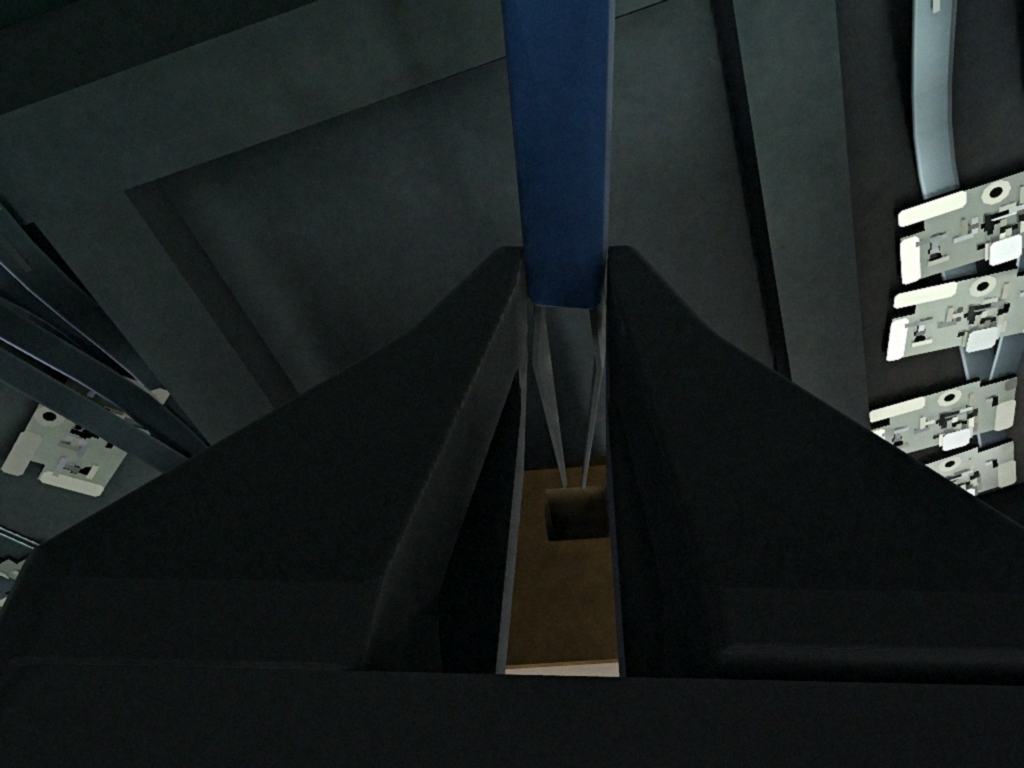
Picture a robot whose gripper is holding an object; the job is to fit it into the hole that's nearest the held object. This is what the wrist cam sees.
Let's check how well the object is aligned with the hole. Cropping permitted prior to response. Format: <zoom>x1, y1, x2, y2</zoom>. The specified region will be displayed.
<zoom>490, 380, 680, 570</zoom>
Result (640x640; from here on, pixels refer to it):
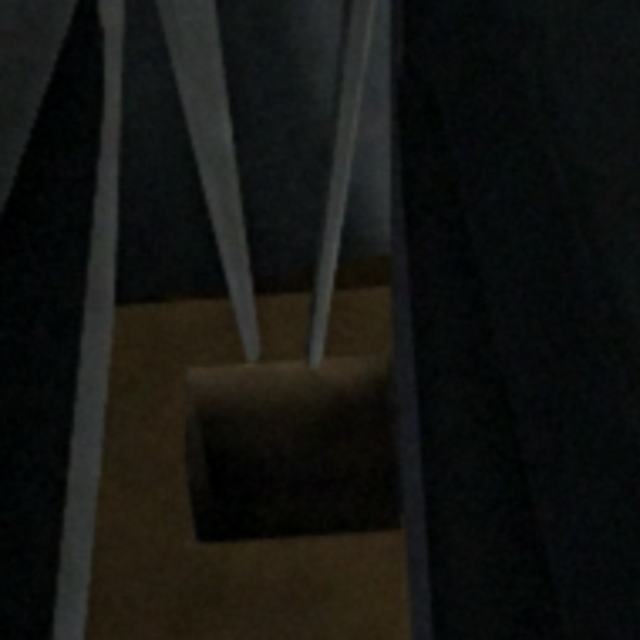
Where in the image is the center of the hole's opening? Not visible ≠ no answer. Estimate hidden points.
(293, 448)
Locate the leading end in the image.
(283, 355)
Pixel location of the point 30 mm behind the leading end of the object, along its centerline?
(277, 93)
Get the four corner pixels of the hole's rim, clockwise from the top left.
(179, 368), (396, 353), (410, 529), (189, 544)
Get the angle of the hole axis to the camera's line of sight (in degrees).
15.7 degrees
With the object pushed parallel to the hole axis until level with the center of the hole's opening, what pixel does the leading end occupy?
(293, 449)
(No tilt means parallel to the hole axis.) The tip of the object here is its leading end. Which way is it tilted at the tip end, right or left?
left
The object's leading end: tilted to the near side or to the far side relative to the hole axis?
near side
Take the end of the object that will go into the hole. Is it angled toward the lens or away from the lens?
Toward the lens
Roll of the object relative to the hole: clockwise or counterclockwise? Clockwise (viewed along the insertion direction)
clockwise
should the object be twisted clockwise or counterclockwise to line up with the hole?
counterclockwise
